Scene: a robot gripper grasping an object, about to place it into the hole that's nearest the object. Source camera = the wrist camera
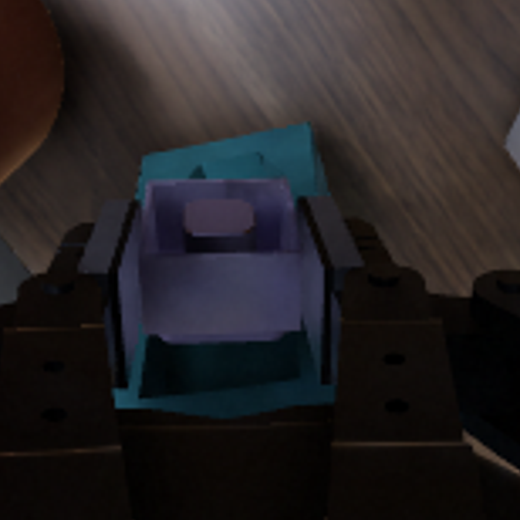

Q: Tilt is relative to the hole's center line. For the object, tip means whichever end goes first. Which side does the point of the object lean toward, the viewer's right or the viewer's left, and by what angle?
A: The viewer's left, 16.8°
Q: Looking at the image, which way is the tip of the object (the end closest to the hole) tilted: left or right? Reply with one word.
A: left
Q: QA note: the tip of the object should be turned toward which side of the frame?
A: Right
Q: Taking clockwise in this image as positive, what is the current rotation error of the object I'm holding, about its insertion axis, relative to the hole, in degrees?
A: -4.9°
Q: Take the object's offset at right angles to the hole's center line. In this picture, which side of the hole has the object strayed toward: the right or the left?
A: It has strayed toward the right.
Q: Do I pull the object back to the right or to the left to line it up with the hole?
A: left
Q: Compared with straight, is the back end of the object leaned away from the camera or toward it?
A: Away from the camera
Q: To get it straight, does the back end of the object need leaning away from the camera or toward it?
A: Toward the camera
